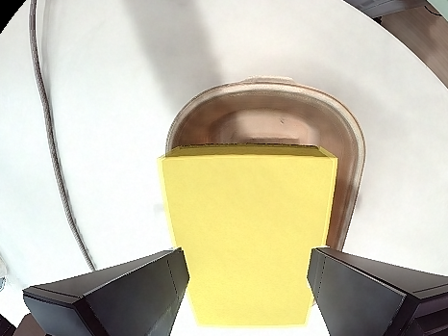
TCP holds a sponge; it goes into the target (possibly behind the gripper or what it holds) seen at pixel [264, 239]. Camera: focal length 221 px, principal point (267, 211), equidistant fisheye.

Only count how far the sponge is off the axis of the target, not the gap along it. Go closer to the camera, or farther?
Farther.
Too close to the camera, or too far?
Too close.
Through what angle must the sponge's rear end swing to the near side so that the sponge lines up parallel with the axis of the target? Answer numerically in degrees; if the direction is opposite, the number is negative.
-4.2
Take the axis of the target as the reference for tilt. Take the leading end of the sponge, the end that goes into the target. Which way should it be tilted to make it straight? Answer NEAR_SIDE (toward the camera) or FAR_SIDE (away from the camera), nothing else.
NEAR_SIDE
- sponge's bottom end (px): (250, 231)
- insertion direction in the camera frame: [-0.04, -0.51, 0.86]
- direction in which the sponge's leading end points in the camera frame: [-0.04, -0.45, 0.89]
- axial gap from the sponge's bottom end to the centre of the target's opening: 7.6 mm
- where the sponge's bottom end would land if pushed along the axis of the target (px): (251, 224)
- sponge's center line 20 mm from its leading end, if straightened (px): (249, 254)
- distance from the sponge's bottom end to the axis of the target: 14.3 mm
